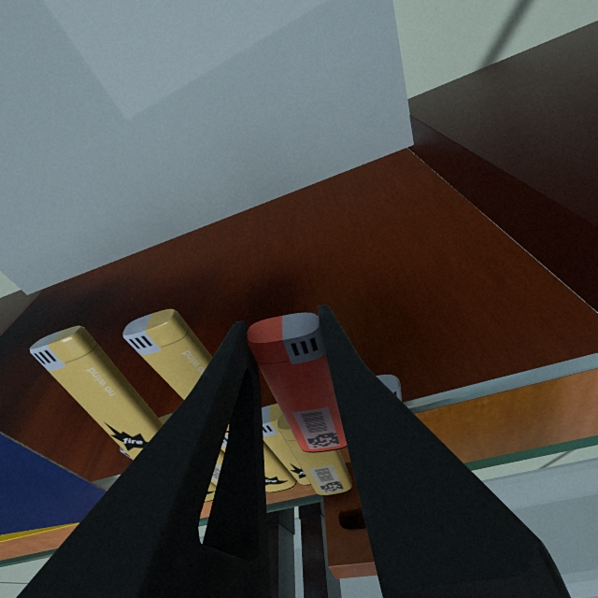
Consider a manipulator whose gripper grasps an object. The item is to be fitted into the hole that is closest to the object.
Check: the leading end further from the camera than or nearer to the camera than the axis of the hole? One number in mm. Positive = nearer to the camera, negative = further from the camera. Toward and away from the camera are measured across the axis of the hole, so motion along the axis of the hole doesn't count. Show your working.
Leading end at [325, 440], hole at [359, 517]
Gap along the axis ≈ 84.9 mm
Pushed straight in, it lands at [351, 508]
Its miss has a component of 11.5 px further from the camera
Scale that way ≈ 1.82 px/mm
Offset = 11.5 / 1.82 = 6.3 mm
So: -6.3

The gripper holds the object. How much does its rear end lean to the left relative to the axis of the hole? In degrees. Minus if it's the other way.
0

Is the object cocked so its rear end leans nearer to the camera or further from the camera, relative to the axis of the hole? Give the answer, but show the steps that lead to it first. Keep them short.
If it were straight, the object would be seen about 30° from end-on
It's seen about 26° from end-on
Its rear end leans 30 - 26 = 4° nearer to the camera, so its leading end points further from the camera
So: Nearer

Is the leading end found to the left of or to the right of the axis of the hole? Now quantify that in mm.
Left, 2.8 mm
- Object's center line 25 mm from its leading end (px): [315, 414]
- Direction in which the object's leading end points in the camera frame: [0.22, 0.72, 0.66]
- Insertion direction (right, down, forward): [0.24, 0.76, 0.61]
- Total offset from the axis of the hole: 6.9 mm
